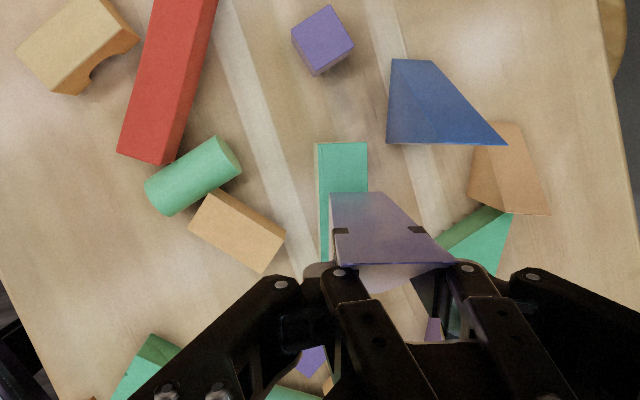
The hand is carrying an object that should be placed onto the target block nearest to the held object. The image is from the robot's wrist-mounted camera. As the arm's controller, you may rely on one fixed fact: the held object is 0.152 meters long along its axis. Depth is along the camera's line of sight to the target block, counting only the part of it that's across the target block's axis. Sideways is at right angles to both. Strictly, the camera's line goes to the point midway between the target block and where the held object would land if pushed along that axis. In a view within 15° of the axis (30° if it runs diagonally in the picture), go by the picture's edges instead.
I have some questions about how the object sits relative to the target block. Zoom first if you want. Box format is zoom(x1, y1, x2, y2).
zoom(170, 50, 500, 380)
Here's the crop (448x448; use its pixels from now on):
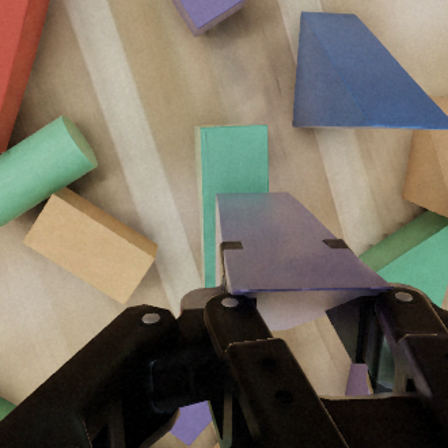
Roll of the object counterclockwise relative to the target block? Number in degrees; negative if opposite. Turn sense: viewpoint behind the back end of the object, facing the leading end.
-1
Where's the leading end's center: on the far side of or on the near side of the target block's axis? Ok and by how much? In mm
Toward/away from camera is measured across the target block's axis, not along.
2.2 mm to the near side
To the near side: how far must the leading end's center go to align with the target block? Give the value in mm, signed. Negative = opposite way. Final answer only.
-2.2
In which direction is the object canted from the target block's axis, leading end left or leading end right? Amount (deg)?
1° right
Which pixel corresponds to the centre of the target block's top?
(236, 262)
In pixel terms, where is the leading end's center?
(250, 262)
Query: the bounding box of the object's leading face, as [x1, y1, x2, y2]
[215, 191, 288, 330]
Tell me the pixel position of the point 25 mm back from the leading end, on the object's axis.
(257, 277)
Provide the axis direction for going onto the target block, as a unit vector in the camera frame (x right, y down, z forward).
[-0.05, -0.16, 0.99]
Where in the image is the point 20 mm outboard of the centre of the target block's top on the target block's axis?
(241, 273)
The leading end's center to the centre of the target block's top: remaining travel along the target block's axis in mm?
Hard to tell at this size: about 0 to 25 mm. A closer look would settle it.
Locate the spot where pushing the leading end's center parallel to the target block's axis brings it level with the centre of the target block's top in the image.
(246, 254)
